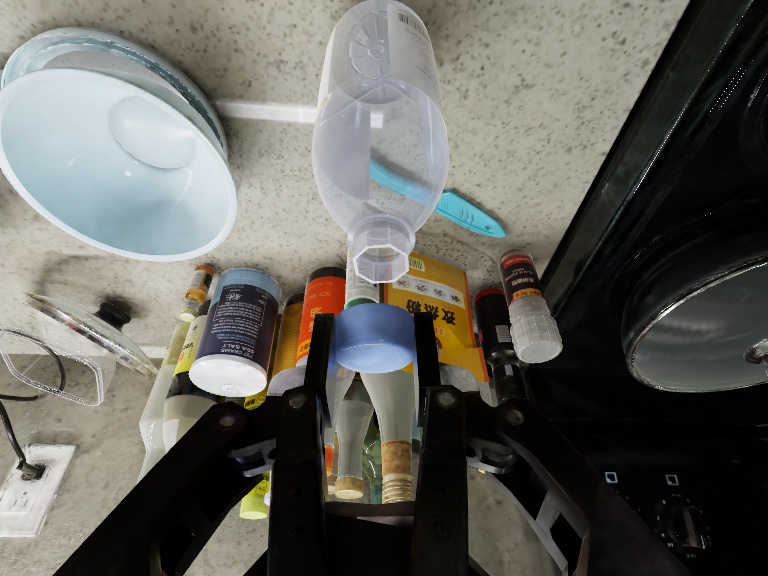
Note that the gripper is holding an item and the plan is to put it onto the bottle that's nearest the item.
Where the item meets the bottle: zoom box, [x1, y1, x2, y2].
[280, 160, 480, 360]
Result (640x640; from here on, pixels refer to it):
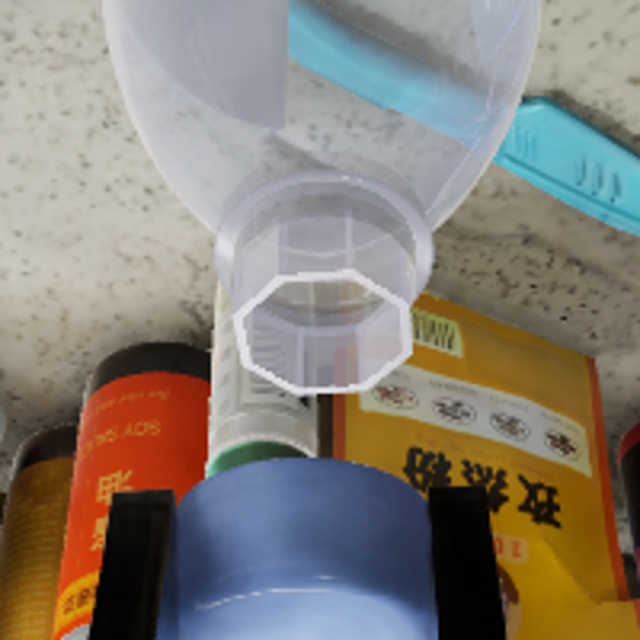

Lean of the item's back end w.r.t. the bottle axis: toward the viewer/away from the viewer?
Away

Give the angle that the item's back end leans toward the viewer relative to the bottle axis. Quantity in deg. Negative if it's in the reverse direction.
-7.5

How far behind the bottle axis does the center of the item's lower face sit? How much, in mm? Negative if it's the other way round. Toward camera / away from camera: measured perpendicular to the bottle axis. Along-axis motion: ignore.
-4
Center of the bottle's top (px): x=323, y=335
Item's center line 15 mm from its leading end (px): x=303, y=634
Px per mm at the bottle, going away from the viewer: 4.9
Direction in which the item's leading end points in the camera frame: [-0.01, -0.84, 0.55]
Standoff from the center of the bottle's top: 36 mm
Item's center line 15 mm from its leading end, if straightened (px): x=302, y=626
